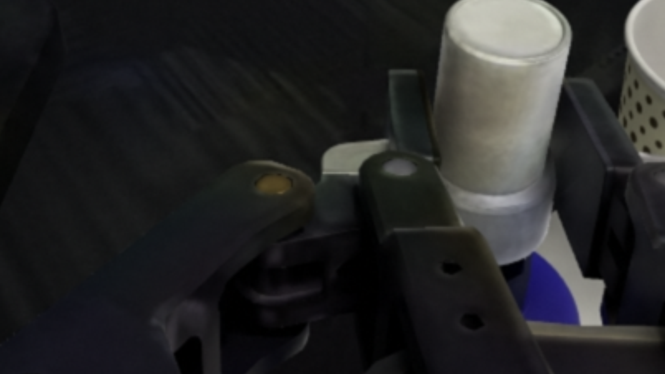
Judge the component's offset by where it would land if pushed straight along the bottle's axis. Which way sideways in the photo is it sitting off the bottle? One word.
left

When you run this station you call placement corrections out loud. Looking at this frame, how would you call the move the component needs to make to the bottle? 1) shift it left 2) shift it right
2

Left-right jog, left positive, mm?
-2.6 mm

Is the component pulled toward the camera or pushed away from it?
pulled

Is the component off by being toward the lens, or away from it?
Toward the lens, 7.3 mm.

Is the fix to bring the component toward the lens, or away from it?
Away from the lens, 7.3 mm.
